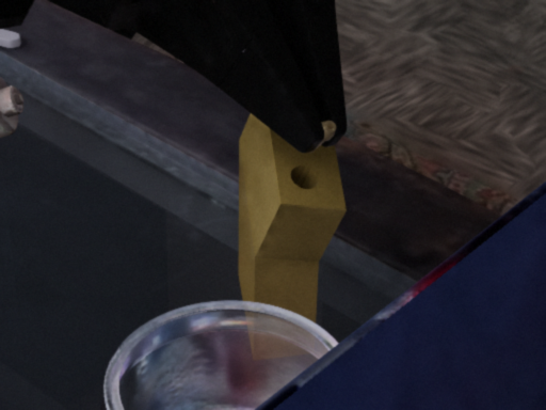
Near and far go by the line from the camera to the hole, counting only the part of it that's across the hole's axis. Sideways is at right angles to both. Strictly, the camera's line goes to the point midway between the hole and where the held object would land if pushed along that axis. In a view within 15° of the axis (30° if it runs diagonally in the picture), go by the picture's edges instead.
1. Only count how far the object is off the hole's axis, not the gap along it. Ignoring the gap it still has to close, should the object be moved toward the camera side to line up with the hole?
No
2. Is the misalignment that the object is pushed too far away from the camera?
No
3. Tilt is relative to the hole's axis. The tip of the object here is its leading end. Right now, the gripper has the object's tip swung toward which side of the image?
Left
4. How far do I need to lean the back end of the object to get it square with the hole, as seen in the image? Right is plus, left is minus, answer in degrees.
-12°
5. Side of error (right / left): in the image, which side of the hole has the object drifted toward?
Left
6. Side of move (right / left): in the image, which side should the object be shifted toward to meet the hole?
Right
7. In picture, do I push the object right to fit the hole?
Yes
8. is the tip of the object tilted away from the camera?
yes
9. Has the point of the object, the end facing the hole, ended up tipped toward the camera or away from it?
Away from it
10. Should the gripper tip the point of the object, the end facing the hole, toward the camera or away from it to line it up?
Toward the camera
